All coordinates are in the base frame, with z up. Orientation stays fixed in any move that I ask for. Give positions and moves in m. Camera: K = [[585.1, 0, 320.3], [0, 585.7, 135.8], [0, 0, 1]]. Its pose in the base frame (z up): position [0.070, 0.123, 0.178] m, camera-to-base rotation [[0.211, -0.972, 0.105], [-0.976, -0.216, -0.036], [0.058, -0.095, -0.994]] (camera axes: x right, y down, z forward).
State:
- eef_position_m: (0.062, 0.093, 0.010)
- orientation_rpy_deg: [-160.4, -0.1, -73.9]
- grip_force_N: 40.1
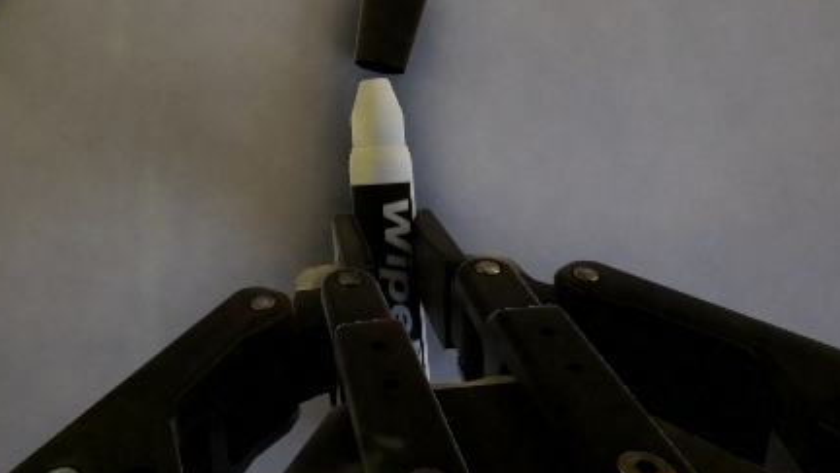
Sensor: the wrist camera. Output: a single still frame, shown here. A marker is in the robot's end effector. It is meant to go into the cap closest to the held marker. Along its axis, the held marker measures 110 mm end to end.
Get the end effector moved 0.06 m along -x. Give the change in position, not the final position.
(-0.060, 0.000, 0.000)
